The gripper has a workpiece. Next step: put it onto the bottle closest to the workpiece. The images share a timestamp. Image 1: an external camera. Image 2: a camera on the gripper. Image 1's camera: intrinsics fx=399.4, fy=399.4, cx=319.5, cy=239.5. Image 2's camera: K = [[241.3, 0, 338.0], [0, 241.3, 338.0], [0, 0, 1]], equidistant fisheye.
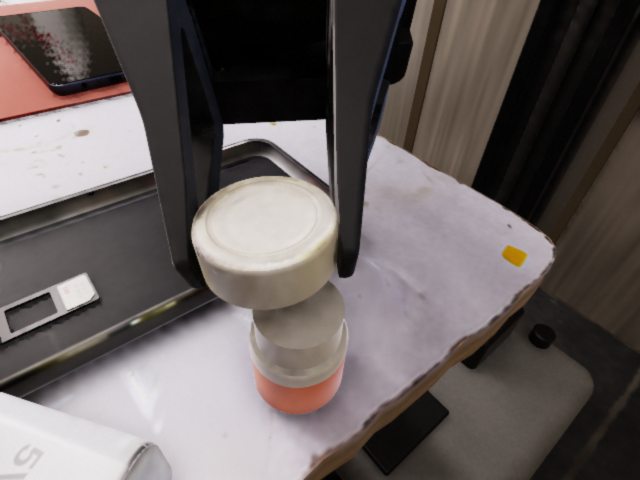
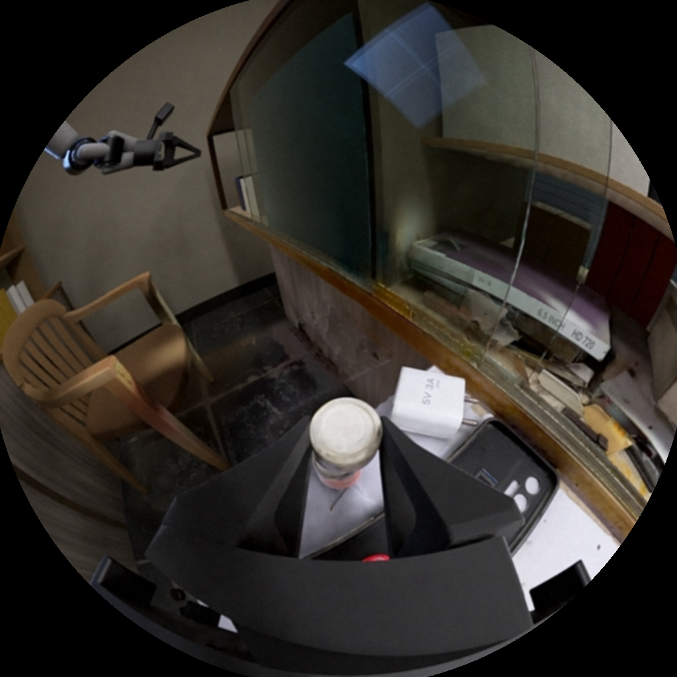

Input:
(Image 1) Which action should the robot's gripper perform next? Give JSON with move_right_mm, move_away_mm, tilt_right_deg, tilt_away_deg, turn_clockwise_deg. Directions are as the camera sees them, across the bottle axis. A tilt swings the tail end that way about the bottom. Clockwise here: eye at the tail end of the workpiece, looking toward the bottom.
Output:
{"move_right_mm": 6.6, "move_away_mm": -2.6, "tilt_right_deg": 3, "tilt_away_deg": -1, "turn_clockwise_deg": 0}

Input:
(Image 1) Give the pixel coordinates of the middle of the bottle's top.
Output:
x=298, y=307

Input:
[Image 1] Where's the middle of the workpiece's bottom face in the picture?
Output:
x=270, y=255

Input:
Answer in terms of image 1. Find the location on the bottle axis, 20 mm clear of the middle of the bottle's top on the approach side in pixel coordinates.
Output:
x=299, y=252

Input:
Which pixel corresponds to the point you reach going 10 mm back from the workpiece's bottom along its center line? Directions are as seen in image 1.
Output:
x=266, y=223

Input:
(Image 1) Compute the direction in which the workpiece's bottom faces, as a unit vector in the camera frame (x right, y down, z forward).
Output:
[0.01, 0.74, 0.68]

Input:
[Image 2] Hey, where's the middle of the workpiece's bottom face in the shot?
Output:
x=345, y=440

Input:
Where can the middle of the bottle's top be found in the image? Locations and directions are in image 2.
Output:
x=335, y=448

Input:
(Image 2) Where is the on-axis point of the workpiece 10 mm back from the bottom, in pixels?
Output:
x=345, y=431

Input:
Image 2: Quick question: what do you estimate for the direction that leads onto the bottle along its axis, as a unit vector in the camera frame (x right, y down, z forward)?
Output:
[0.08, 0.74, 0.67]

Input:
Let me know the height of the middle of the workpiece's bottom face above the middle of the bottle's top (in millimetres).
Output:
16.5

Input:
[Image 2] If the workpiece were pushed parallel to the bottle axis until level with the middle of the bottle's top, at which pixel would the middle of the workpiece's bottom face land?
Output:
x=347, y=452

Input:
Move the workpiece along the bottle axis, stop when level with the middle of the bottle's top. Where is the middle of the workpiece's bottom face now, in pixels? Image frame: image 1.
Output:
x=273, y=299

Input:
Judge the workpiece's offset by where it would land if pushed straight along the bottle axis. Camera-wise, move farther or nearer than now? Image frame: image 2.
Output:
Farther

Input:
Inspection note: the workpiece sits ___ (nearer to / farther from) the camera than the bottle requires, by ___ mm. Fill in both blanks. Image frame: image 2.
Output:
Nearer to, 3.9 mm

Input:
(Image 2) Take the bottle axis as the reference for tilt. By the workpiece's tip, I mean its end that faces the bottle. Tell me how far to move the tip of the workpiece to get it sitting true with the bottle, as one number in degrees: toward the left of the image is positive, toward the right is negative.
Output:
-3.0°

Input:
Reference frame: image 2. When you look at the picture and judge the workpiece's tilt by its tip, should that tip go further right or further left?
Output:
The tip should go further right.
